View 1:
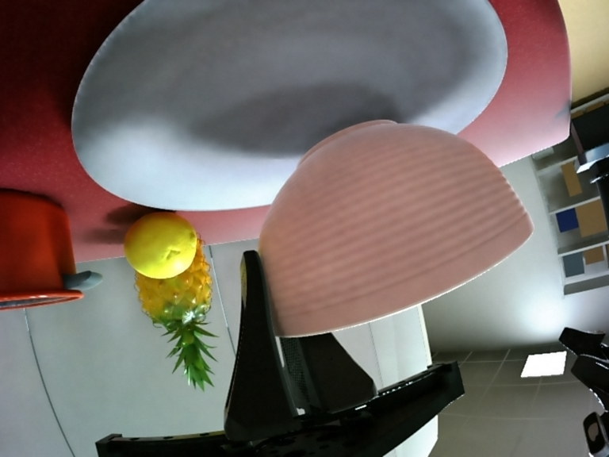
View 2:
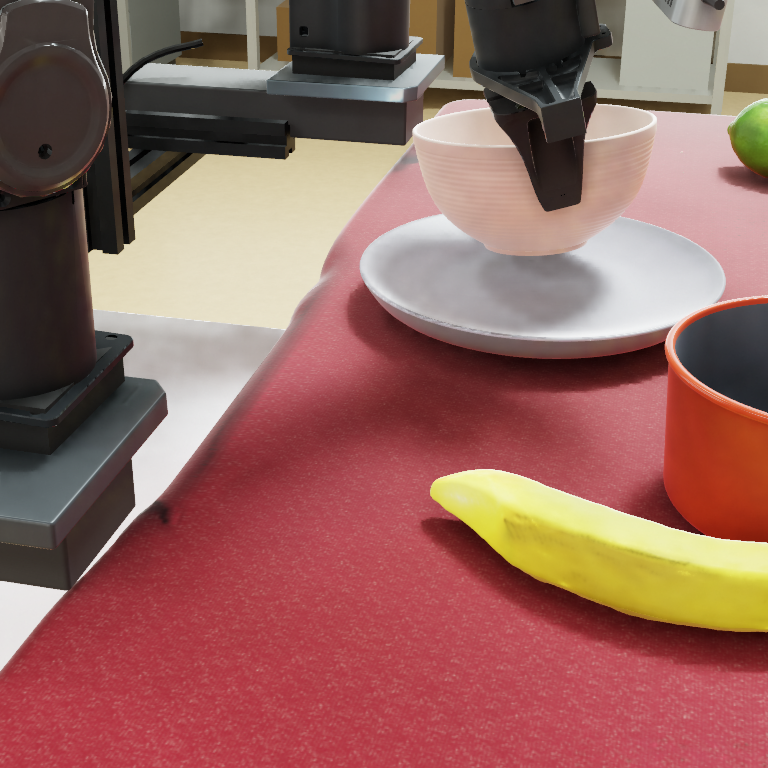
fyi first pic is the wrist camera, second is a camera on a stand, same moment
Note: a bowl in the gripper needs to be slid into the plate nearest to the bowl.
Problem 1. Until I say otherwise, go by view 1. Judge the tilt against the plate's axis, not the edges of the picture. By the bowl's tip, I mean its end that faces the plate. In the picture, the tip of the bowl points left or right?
left
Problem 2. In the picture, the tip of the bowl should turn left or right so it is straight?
right
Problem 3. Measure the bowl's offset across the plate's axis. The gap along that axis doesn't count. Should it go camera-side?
Yes.
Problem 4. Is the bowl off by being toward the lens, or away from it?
Away from the lens, 15 mm.
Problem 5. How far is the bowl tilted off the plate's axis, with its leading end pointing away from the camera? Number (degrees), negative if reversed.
1
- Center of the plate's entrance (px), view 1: x=305, y=146
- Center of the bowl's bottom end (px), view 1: x=348, y=151
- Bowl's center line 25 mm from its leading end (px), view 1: x=367, y=190
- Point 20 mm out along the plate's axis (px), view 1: x=314, y=181
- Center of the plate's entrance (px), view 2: x=540, y=264
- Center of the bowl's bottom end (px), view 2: x=536, y=243
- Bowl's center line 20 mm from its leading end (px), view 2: x=534, y=211
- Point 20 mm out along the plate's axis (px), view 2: x=542, y=233
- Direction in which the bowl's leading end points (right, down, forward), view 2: [0.08, 0.94, 0.34]
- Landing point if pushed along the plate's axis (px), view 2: x=535, y=249
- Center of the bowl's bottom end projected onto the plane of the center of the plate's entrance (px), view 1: x=346, y=144
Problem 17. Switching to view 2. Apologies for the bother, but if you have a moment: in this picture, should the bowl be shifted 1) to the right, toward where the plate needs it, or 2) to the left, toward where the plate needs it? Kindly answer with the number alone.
1
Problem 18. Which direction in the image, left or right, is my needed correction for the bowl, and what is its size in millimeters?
Right, 3 mm
